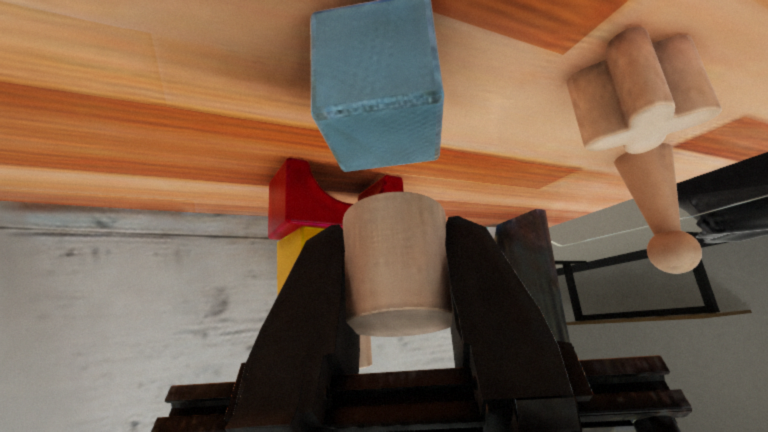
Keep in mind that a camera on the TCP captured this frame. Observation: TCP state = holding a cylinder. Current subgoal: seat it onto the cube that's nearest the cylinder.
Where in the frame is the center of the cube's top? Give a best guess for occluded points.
(384, 142)
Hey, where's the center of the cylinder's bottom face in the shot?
(393, 218)
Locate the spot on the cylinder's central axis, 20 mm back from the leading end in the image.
(398, 285)
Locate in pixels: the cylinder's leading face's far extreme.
(395, 240)
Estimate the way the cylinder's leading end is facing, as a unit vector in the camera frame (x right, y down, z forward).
[-0.05, -0.87, 0.49]
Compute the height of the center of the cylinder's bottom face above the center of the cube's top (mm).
14.2
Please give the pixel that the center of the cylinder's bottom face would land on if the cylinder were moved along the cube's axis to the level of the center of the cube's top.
(389, 173)
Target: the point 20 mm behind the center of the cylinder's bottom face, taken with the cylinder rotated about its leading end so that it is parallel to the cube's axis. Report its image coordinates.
(400, 289)
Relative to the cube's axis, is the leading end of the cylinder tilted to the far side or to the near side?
far side
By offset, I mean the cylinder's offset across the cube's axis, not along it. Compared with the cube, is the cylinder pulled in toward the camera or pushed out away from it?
Pushed out
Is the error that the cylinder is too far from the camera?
Yes
